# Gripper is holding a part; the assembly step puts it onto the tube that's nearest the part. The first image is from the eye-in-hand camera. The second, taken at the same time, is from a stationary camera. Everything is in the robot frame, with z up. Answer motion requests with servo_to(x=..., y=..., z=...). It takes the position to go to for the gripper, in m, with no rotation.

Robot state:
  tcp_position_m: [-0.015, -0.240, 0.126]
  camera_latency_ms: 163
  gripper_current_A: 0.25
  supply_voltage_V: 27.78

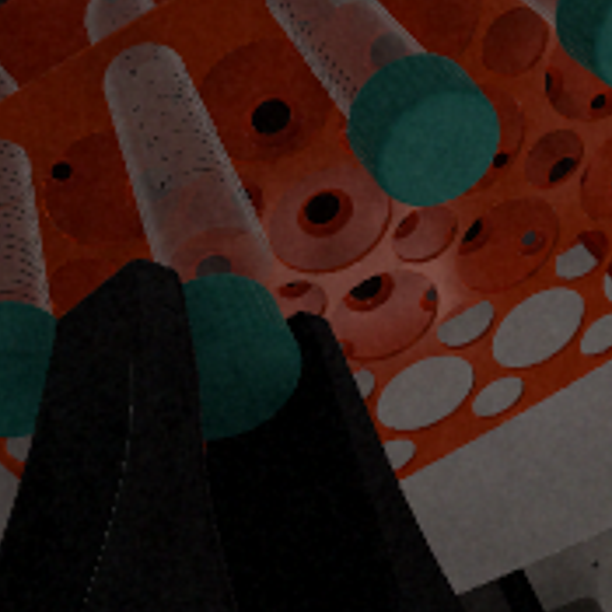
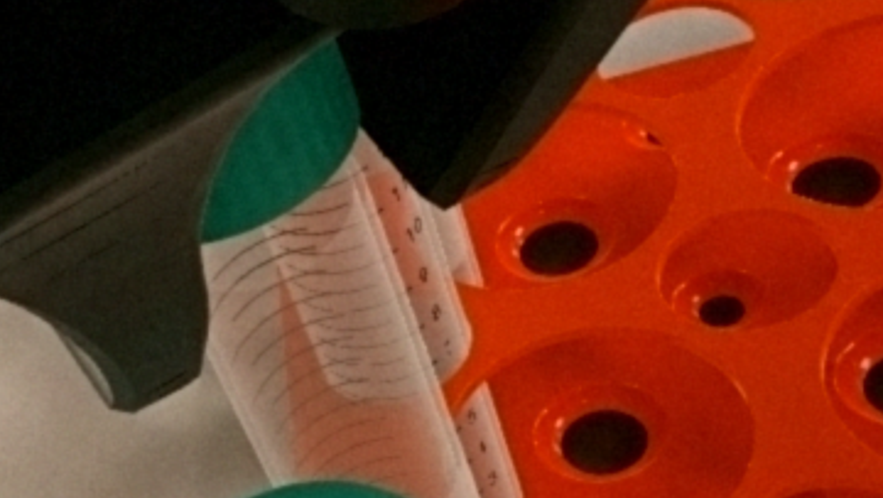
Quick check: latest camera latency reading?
163 ms

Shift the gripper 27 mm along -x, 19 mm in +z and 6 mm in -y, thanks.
servo_to(x=-0.042, y=-0.246, z=0.145)

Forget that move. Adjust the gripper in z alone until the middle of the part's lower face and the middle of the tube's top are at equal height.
servo_to(x=-0.015, y=-0.240, z=0.114)
